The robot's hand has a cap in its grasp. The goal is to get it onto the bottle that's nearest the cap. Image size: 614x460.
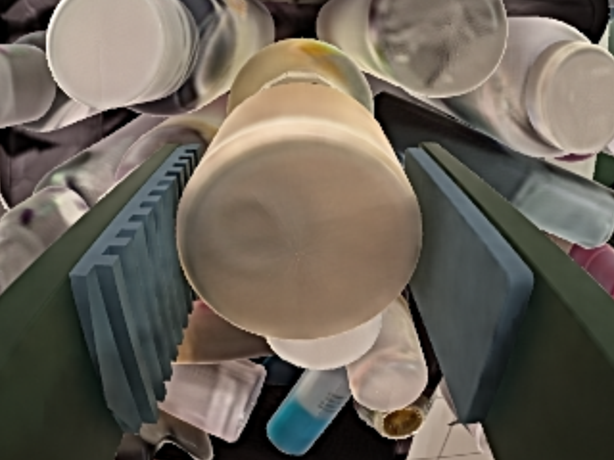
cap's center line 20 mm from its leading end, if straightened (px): [301, 205]
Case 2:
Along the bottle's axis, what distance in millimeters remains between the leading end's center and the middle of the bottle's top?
Can't tell exactly from nearly end-on: probably 17 to 30 mm. A look from the side would settle it.
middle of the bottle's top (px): [300, 137]
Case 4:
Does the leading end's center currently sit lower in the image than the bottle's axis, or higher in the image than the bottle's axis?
lower
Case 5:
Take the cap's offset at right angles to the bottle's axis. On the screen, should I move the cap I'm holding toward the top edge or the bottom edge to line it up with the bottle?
top
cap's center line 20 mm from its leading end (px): [301, 215]
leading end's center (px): [300, 173]
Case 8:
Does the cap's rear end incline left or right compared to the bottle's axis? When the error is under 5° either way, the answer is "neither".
neither
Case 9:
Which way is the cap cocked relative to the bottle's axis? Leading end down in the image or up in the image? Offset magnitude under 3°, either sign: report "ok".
up
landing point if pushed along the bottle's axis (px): [300, 145]
